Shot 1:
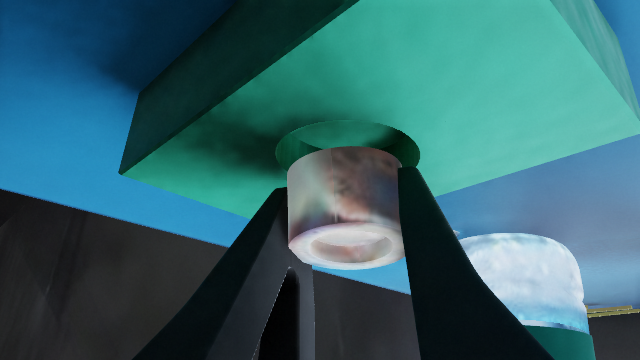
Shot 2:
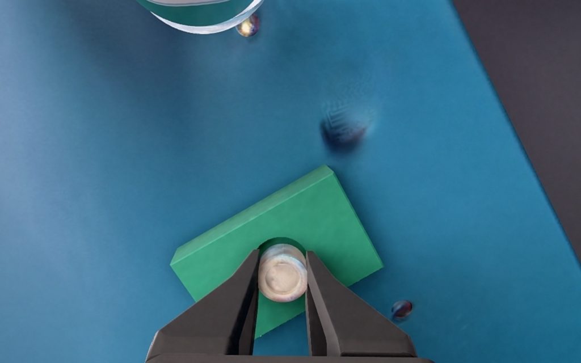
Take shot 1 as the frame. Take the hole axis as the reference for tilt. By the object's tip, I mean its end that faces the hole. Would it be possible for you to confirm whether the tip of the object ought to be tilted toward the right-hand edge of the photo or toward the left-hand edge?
It ought to be tilted toward the right-hand edge.
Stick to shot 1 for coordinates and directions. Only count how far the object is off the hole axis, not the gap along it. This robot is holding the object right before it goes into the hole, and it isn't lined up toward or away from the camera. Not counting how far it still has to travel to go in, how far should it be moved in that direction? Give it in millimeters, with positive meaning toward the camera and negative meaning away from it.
+0.9 mm
